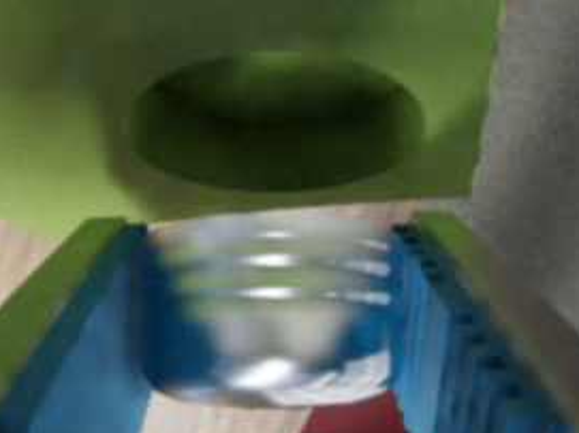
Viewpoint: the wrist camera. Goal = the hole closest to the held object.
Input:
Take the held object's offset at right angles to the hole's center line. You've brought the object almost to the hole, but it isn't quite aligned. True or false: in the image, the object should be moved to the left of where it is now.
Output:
False

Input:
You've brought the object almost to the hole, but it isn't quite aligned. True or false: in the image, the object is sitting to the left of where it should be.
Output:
True

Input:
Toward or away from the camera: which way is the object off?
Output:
Away from the camera

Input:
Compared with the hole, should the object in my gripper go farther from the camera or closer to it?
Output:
It should go closer to the camera.

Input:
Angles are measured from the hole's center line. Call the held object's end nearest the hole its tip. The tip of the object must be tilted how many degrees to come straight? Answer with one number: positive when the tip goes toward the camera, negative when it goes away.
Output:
-6°

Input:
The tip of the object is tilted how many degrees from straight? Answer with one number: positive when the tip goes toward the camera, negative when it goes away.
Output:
+6°

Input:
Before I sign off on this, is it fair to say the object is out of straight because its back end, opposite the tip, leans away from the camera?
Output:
Yes
